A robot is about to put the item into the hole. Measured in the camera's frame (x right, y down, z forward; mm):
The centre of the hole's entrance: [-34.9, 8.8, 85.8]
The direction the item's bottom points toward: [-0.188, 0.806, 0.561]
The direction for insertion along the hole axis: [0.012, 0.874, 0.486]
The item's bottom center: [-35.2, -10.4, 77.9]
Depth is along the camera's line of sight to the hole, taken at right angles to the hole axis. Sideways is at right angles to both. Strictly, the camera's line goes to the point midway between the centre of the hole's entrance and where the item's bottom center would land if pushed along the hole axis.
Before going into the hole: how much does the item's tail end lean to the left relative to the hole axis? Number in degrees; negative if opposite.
-8
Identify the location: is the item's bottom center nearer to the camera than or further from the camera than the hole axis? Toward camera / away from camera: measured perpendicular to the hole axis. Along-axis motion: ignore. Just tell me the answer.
further
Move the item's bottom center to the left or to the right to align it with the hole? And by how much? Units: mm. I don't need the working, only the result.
1.0 mm left
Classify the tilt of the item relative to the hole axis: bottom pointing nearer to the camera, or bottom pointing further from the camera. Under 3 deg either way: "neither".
further
